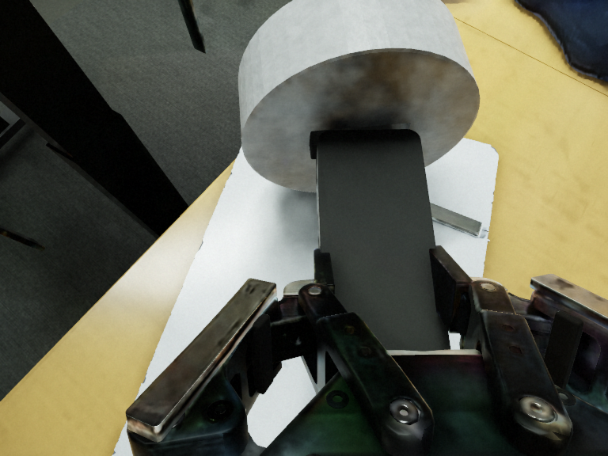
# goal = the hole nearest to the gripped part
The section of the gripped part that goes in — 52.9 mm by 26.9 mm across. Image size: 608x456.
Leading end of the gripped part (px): (364, 142)
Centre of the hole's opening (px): (357, 142)
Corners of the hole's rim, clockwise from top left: (309, 131), (412, 122), (398, 151), (308, 159)
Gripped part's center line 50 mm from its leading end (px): (371, 230)
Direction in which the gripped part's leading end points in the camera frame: [-0.01, -0.94, 0.33]
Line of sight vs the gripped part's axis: 58 deg
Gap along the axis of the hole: 0.005 m
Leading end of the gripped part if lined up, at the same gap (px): (358, 149)
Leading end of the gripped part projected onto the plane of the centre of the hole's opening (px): (363, 135)

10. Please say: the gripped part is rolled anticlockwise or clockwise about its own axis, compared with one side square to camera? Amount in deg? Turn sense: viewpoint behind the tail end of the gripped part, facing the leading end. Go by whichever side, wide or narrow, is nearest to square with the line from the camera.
Clockwise, 11 deg

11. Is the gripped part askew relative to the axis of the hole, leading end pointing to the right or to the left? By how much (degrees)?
Right, 5 deg

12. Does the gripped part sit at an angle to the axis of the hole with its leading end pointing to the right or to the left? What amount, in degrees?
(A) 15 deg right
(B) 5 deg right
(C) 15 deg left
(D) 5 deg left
B

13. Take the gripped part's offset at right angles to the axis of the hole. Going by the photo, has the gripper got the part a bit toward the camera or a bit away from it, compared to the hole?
A bit toward the camera, 5 mm.

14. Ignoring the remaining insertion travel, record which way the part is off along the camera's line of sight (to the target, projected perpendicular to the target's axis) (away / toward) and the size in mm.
Toward, 5 mm

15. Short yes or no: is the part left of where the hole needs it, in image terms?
No

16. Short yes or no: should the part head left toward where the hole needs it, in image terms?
Yes
